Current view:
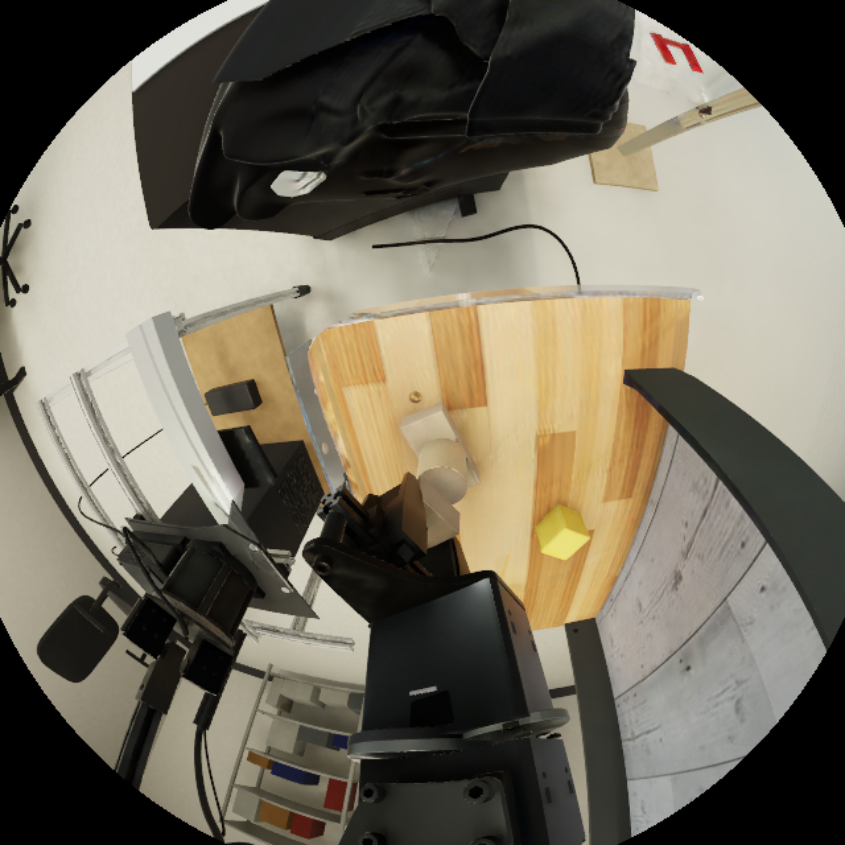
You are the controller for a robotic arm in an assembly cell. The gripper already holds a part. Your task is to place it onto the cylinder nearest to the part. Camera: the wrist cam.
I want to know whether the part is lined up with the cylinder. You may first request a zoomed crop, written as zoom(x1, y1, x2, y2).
zoom(370, 410, 510, 550)
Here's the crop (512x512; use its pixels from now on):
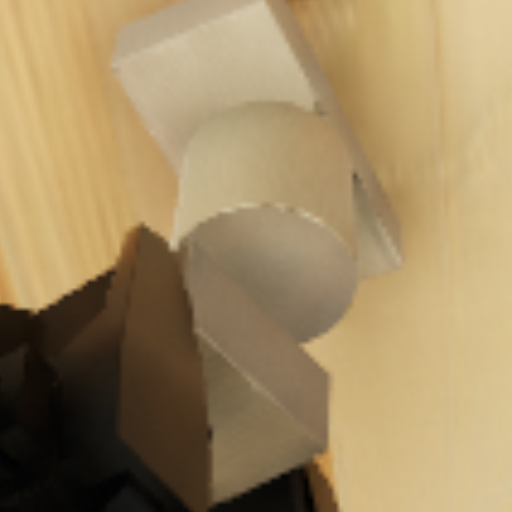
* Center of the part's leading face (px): [179, 358]
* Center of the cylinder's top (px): [261, 282]
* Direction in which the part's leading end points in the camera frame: [0.11, -0.47, 0.88]
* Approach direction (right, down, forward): [0.08, -0.47, 0.88]
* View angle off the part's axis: 44°
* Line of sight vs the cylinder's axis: 40°
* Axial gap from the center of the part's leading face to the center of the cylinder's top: 21.6 mm
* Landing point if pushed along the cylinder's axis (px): [192, 260]

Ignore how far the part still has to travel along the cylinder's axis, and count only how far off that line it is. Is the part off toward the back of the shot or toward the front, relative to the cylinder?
Toward the front

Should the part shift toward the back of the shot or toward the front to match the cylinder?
Toward the back
